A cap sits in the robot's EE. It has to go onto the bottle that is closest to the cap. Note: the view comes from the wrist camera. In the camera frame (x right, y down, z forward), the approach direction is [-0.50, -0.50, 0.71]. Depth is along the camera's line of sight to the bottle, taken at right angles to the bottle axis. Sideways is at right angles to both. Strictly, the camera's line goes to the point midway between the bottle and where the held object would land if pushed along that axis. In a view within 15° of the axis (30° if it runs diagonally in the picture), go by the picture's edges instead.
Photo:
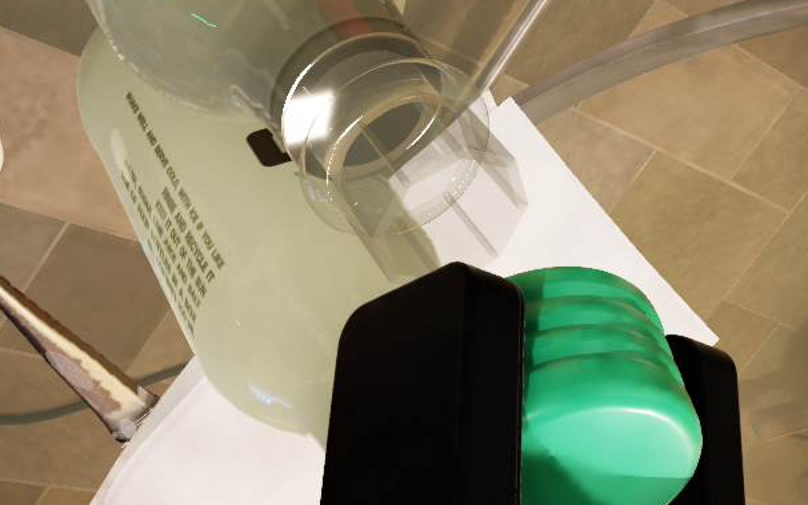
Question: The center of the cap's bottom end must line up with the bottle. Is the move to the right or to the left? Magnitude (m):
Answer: 0.0014 m right
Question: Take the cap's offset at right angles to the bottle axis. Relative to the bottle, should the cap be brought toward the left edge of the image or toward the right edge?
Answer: It should be brought toward the right edge.
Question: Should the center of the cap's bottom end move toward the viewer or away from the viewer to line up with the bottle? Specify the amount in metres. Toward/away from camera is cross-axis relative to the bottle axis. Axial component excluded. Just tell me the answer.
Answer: 0.0010 m away
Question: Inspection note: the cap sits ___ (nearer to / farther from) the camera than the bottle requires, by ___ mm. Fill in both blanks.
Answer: Nearer to, 1.0 mm
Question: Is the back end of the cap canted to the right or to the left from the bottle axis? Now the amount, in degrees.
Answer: 16 degrees left
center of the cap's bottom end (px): (536, 348)
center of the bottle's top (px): (453, 221)
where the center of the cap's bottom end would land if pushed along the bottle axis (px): (440, 224)
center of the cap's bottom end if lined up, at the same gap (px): (550, 344)
